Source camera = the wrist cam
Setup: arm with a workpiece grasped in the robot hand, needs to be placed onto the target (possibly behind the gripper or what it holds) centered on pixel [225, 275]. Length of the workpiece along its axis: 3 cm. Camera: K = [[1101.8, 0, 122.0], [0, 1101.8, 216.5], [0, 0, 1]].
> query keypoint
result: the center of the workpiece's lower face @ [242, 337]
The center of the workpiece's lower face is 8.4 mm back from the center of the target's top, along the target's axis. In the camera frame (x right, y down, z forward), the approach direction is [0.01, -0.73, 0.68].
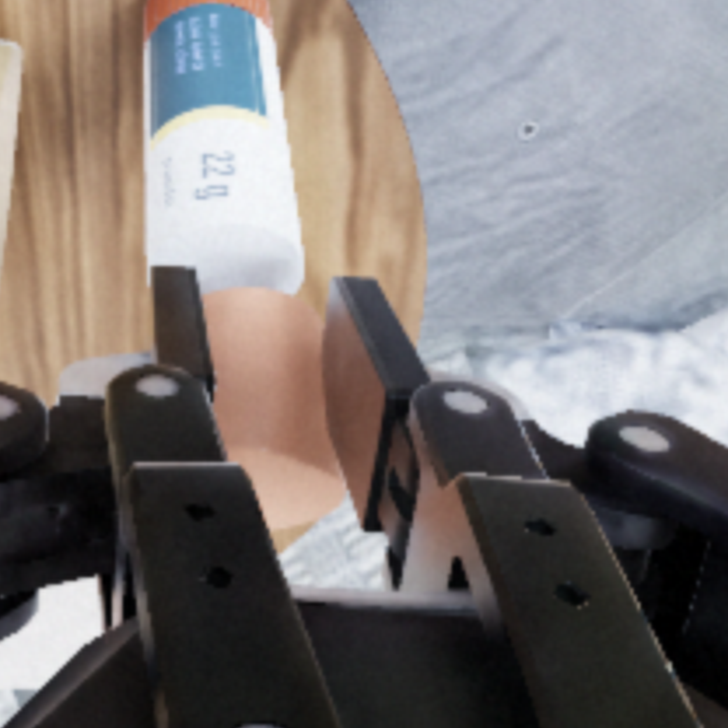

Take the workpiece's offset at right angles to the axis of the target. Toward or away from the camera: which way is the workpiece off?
Away from the camera
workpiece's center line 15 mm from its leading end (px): [247, 413]
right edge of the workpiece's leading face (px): [325, 332]
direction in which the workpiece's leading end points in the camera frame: [0.02, -0.74, 0.68]
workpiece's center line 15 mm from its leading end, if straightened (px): [248, 413]
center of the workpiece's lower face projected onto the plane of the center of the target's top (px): [239, 298]
